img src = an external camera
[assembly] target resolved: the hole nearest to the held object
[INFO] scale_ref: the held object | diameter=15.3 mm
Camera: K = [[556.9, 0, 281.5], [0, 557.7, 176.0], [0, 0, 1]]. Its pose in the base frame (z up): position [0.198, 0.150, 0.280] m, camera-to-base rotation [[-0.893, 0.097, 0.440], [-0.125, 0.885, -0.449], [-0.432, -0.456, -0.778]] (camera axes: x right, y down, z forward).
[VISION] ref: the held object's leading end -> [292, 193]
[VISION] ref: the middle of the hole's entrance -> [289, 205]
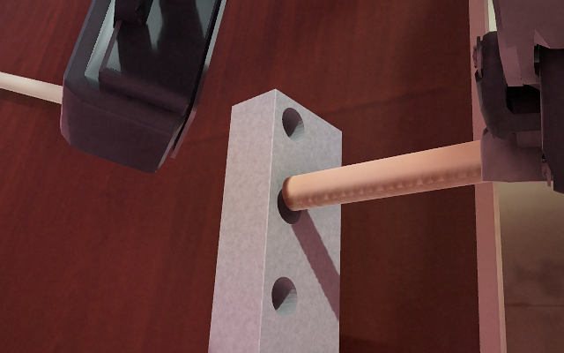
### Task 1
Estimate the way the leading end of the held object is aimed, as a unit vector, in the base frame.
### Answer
[0.98, -0.02, -0.18]
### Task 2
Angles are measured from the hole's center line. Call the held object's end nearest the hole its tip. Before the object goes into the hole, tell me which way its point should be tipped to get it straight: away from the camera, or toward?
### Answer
Away
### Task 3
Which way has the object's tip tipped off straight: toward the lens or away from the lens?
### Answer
Toward the lens, by 3°.
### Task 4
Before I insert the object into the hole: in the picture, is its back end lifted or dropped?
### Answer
Dropped
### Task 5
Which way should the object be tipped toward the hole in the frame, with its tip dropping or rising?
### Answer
dropping
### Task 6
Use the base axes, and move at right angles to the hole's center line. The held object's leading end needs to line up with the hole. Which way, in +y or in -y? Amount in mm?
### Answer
4.5 mm +y
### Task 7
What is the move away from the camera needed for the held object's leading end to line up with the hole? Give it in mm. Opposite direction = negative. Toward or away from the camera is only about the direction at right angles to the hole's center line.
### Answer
-0.7
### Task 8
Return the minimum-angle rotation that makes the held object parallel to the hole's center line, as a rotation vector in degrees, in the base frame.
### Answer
[0, 4, 1]
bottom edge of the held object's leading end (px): [295, 210]
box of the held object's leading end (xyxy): [282, 176, 302, 210]
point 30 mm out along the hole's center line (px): [344, 192]
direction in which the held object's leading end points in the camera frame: [-0.80, 0.16, 0.58]
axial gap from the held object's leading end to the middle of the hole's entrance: 2.6 mm
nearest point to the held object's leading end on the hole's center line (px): [293, 204]
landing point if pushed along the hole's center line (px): [288, 194]
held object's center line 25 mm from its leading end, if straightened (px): [338, 182]
